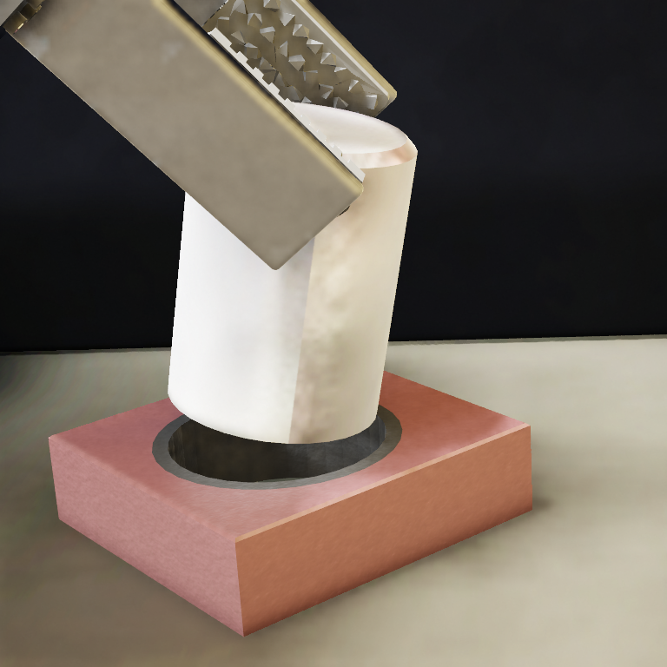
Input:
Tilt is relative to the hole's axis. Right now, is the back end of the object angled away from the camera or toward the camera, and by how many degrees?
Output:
Toward the camera, 2 degrees
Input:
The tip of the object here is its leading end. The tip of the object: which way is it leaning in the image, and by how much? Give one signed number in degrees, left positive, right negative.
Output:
11°
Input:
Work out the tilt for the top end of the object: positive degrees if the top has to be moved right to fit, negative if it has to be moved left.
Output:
-11°
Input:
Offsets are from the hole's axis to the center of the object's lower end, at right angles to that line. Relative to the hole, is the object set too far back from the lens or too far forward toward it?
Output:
Too far back from the lens, 1.0 mm.
